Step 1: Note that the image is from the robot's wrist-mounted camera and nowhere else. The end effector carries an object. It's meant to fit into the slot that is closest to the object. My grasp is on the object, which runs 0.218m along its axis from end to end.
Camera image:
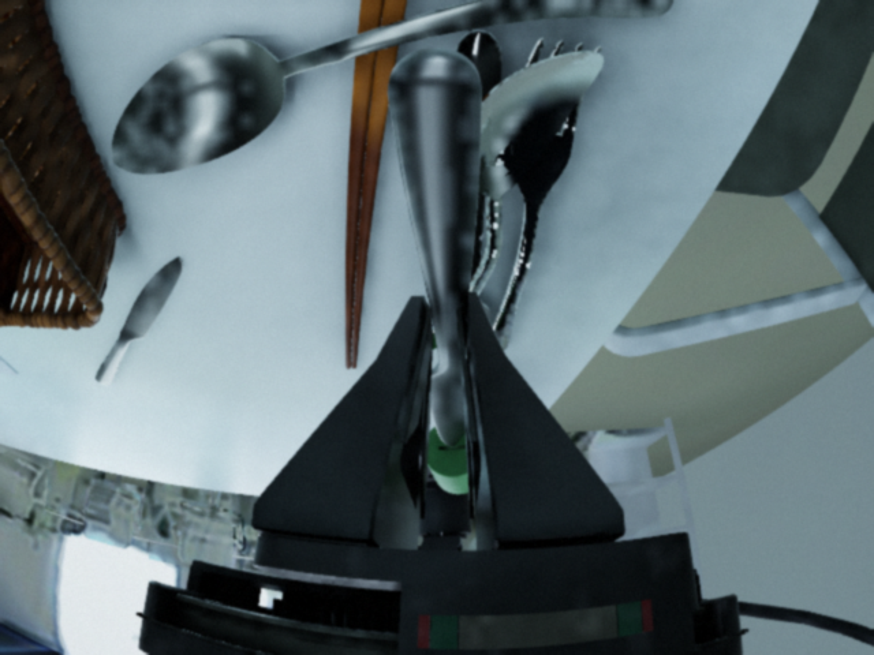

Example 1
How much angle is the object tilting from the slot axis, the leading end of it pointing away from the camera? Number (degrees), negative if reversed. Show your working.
If it were straight, the object would be seen about 19° from end-on
It's seen about 16° from end-on
Its back end leans 19 - 16 = 3° nearer to the camera, so its leading end points further from the camera
So: 3
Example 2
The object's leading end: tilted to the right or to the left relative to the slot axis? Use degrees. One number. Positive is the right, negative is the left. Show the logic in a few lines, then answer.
Leading end at (452, 446)
50 mm back along its center line: (449, 417)
If it were straight, that would be at (443, 414)
The difference has a component of 5.3 px to the right
At about 2.08 px/mm, that's 5.3 / 2.08 = 2.5 mm
Its back end leans asin(2.5 / 50) = 3° that way, so its leading end points to the left
So: -3
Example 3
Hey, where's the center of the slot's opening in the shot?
(453, 447)
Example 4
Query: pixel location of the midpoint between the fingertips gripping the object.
(448, 314)
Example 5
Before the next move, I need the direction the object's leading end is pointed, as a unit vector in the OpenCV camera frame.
[0.06, 0.53, 0.85]
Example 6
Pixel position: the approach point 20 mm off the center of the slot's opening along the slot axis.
(450, 436)
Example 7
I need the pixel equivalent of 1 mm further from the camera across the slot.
1.6
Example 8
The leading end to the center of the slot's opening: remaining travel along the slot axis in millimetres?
Unclear from this far: probably 0 to 27 mm. A closer look would settle it.
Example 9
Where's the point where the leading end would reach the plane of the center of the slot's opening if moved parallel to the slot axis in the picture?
(452, 447)
